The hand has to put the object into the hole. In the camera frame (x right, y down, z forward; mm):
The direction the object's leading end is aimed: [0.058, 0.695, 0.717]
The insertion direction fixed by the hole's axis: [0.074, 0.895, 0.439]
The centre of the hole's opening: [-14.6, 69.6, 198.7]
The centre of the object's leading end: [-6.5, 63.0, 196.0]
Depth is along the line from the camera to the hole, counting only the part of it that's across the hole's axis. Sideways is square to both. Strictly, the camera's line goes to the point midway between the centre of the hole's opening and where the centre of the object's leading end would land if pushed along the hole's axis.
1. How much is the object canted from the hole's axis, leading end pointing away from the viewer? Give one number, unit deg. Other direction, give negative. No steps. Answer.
20
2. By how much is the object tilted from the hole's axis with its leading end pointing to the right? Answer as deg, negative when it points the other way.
2
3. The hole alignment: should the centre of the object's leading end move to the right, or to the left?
left
